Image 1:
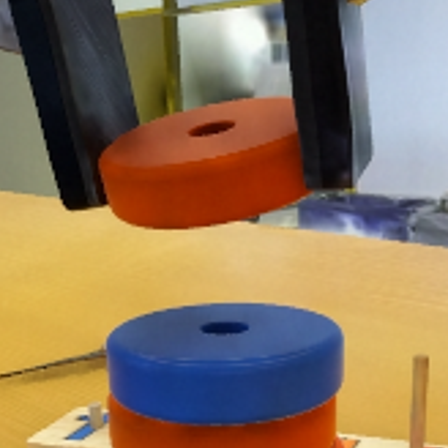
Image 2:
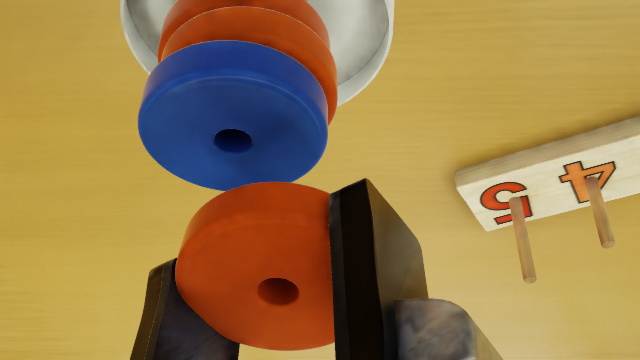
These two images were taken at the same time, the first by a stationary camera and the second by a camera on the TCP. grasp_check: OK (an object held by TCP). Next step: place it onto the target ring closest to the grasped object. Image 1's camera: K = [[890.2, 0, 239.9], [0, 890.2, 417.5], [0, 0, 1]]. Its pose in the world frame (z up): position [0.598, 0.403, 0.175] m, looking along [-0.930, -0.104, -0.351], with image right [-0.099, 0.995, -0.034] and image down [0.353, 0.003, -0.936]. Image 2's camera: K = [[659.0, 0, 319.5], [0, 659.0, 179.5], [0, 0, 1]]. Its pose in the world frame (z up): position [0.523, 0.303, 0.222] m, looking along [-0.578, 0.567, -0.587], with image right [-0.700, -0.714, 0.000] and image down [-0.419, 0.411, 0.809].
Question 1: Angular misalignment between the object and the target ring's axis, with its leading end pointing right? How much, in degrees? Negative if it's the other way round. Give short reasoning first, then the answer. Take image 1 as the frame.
Leading end at (223, 188)
10 mm back along its center line: (211, 127)
If it were straight, that would be at (221, 124)
The difference has a component of 10.1 px left
At about 6.3 px/mm, that's 10.1 / 6.3 = 1.6 mm
Its rear end leans asin(1.6 / 10) = 9° that way, so its leading end points right
Final answer: 9
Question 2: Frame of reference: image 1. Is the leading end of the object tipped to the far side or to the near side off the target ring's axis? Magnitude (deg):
11° to the far side
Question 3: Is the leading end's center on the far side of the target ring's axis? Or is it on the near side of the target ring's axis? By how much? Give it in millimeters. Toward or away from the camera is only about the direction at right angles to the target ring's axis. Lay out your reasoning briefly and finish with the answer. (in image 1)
Image 1: leading end at (223, 188), target ring at (224, 327)
Image 2: leading end at (282, 252), target ring at (233, 142)
Let g be the gap along the axis, d the offset away from image 1's camera, and s the offset to the right in image 1
s ≈ 0.8 mm
In image 1 it looks 22.5 mm out along the axis: 0.97 g + 0.25 d = 22.5
In image 2 it looks 11.3 mm across the axis (right is positive): 0.88 d - 0.48 s = 11.3
Solving: g = 19.8 mm, d = 13.3 mm
Final answer: 13.3 mm to the far side
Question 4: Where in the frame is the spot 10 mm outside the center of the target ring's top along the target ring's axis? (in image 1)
(221, 264)
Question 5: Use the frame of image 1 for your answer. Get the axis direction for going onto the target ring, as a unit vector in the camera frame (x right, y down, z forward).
[0.03, 0.94, 0.35]
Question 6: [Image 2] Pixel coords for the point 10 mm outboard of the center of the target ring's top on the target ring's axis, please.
(229, 183)
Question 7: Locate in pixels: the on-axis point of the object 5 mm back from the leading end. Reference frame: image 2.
(280, 272)
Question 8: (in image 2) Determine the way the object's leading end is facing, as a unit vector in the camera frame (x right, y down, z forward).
[0.04, -0.64, 0.76]
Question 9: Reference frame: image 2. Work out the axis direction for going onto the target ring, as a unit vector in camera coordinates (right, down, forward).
[0.00, -0.81, 0.59]
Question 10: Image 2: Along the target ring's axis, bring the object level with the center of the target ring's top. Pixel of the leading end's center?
(285, 169)
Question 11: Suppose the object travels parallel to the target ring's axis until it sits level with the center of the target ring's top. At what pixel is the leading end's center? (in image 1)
(228, 307)
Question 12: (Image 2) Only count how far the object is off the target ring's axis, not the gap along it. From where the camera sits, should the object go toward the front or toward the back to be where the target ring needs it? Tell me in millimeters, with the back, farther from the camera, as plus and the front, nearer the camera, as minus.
-7.8 mm
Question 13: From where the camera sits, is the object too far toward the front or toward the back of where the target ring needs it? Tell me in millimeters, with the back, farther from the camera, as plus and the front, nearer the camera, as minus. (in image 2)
+7.8 mm
